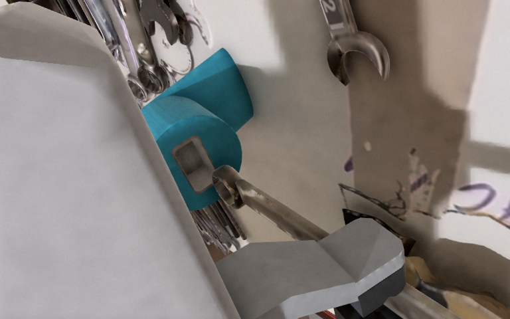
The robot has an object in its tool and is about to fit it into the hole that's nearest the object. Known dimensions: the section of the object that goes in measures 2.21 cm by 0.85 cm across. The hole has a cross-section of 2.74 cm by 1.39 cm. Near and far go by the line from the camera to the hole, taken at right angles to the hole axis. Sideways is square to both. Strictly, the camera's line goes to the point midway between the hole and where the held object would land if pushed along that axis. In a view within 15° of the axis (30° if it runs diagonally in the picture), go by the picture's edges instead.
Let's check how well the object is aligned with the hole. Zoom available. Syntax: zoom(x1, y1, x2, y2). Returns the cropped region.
zoom(140, 119, 340, 319)
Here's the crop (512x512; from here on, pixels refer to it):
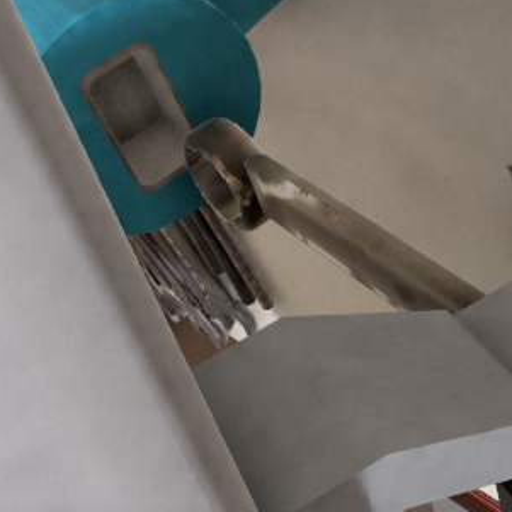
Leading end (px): [201, 156]
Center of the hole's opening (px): [145, 119]
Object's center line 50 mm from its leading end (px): [361, 258]
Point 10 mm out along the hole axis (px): [166, 141]
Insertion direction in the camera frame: [-0.50, -0.37, 0.78]
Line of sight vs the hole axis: 32.7 degrees
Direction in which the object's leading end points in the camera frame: [-0.58, -0.28, 0.77]
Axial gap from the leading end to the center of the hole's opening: 2.3 mm
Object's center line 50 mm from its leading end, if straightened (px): [337, 288]
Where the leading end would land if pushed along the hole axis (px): [196, 151]
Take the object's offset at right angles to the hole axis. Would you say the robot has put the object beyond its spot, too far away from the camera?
Yes
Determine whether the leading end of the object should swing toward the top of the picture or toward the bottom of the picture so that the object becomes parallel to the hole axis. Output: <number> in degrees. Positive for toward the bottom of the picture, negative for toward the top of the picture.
-6.9
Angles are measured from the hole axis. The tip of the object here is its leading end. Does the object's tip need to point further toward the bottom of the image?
No
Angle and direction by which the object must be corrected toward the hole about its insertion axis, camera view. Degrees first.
4.2° counterclockwise
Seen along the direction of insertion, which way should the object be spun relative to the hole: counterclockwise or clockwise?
It should be spun counterclockwise.
